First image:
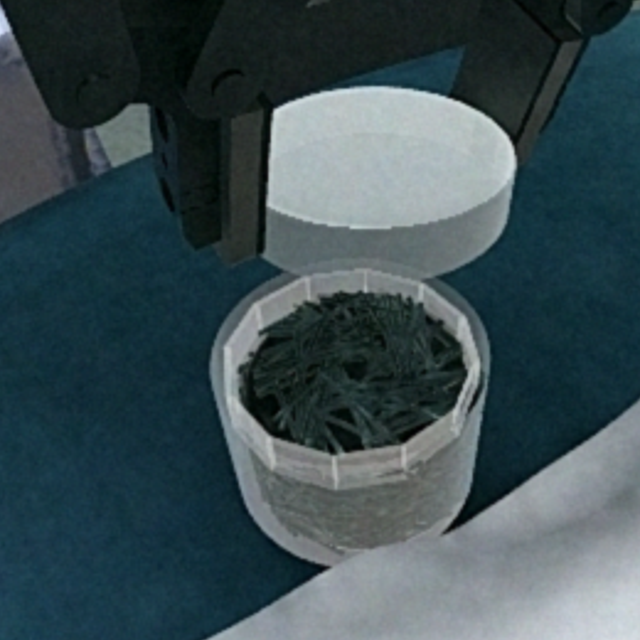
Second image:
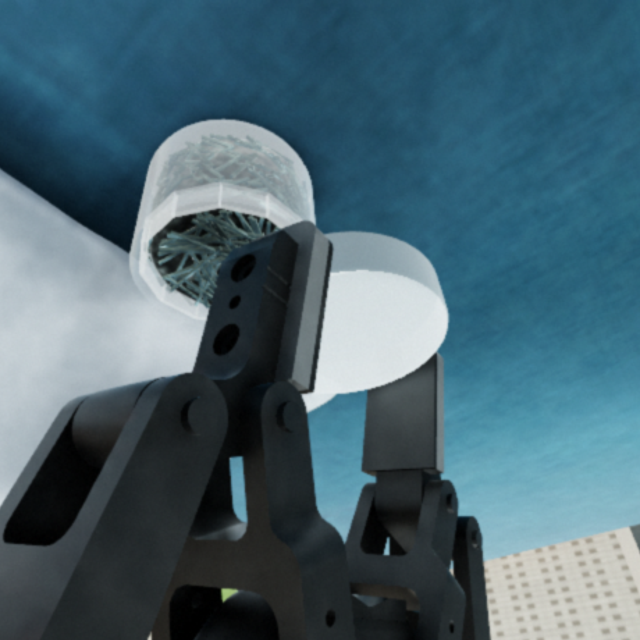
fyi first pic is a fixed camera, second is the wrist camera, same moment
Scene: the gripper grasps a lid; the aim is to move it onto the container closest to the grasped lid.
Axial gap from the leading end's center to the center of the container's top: 13 mm
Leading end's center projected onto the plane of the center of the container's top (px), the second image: (336,272)
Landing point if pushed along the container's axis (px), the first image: (371,248)
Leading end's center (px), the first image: (372,198)
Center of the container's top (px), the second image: (228,272)

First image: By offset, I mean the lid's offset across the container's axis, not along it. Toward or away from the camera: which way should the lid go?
Toward the camera

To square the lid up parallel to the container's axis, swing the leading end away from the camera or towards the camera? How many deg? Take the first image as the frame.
Away, 1°
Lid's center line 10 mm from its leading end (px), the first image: (374,155)
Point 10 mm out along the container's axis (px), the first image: (348,314)
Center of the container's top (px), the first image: (349,353)

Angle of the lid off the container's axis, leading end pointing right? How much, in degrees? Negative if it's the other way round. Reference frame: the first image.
0
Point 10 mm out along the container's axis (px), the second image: (226,299)

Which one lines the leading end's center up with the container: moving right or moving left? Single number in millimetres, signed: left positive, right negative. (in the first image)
4

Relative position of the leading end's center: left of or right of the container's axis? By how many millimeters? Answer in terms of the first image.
Right, 4 mm
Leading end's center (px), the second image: (340,306)

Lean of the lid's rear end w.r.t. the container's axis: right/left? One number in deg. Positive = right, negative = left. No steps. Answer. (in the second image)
1

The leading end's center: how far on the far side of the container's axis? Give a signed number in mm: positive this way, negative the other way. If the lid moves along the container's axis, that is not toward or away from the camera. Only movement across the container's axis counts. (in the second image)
1

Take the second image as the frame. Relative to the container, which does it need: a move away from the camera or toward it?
toward
